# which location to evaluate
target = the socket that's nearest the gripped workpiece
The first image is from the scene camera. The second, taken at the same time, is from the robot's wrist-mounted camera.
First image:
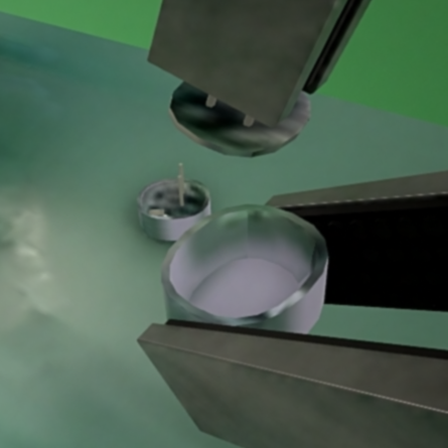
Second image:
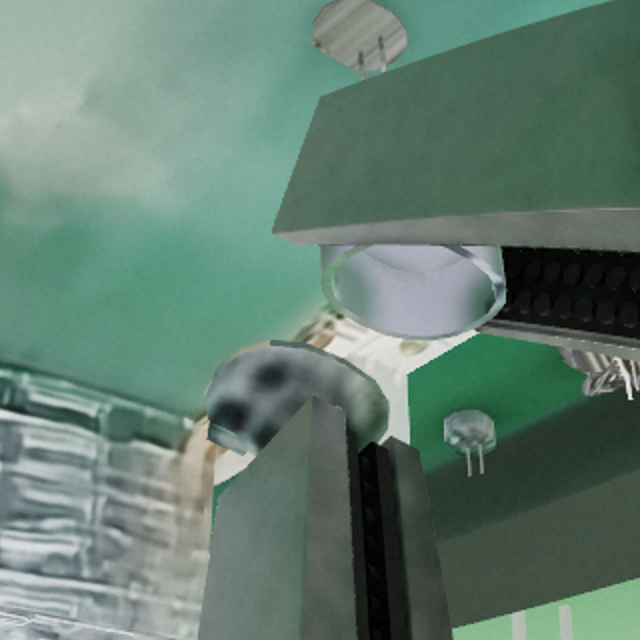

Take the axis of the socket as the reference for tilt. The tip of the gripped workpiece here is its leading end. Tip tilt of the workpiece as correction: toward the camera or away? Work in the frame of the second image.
As correction, the tip should be tilted 18° toward the camera.
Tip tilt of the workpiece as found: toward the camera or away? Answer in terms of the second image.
As found, the tip is tilted 18° away from the camera.
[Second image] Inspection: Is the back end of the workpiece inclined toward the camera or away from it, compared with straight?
The back end is inclined 18° toward the camera.
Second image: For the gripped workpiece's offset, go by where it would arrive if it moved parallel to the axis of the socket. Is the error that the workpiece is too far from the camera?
No
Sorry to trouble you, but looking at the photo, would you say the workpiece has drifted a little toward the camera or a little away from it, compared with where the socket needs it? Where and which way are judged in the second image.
toward
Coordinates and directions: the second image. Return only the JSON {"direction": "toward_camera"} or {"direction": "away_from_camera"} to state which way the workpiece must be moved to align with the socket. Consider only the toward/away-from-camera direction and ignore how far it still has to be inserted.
{"direction": "away_from_camera"}
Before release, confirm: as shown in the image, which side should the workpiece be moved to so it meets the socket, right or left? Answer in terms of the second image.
Right
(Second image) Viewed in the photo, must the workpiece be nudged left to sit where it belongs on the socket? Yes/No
No
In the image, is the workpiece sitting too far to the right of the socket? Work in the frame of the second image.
No
